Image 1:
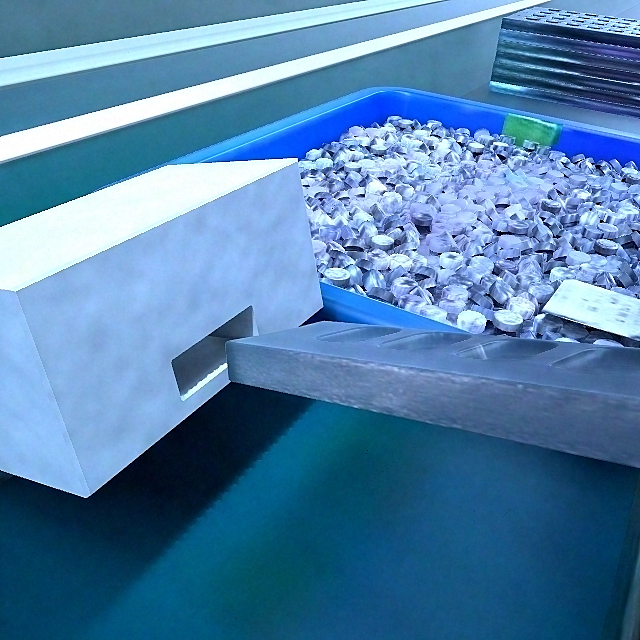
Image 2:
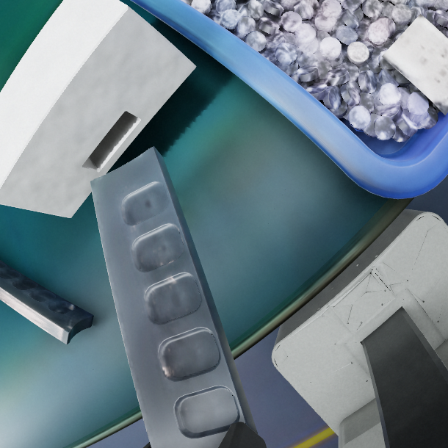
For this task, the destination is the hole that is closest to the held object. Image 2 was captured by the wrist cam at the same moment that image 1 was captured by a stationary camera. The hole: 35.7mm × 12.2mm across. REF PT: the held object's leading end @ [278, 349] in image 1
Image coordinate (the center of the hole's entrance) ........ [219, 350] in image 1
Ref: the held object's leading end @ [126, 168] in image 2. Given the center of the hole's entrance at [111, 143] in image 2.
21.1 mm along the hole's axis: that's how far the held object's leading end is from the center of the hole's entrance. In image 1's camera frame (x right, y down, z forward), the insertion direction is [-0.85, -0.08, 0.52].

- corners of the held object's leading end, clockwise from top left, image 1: [224, 341], [324, 320], [326, 355], [227, 381]
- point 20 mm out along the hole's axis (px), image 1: [277, 358]
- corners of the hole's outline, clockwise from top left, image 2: [125, 110], [141, 119], [98, 172], [81, 166]
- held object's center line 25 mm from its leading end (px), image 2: [138, 215]
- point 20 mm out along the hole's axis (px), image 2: [129, 168]
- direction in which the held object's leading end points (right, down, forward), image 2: [-0.25, -0.81, 0.53]
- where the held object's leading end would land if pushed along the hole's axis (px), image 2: [106, 141]
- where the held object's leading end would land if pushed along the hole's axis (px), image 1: [216, 341]
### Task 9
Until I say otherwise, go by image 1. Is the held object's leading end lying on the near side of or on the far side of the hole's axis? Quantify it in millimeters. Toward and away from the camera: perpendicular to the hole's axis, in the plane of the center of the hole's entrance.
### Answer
2 mm to the near side
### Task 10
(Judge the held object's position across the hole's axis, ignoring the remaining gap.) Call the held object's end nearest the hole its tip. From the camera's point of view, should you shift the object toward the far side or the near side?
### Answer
The far side
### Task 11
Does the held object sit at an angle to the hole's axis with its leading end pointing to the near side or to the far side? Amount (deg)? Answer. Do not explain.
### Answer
15° to the far side
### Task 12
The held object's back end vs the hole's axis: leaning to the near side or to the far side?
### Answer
near side
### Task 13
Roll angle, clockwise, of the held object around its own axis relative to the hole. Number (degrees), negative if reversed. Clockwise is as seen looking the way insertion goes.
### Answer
+15
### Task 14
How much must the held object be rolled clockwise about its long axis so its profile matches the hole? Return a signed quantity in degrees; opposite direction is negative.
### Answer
-15
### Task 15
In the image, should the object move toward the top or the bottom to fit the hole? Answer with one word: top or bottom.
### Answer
bottom
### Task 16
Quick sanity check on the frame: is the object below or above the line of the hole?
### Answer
Above
